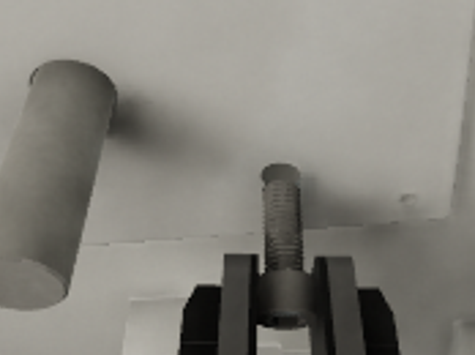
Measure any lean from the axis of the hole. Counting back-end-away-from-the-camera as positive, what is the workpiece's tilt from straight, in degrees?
9 degrees

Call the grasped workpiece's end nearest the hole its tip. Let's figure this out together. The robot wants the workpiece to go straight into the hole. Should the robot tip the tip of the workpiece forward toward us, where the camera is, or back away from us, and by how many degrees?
Back away from us, 9 degrees.

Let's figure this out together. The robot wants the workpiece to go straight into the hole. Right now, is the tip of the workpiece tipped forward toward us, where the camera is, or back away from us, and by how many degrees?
Forward toward us, 9 degrees.

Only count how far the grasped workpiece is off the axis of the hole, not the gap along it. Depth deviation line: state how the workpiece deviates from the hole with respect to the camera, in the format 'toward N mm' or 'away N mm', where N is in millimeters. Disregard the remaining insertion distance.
toward 1.9 mm

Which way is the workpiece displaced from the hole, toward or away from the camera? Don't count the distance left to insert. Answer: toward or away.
toward

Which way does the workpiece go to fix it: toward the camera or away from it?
Away from the camera, 1.9 mm.
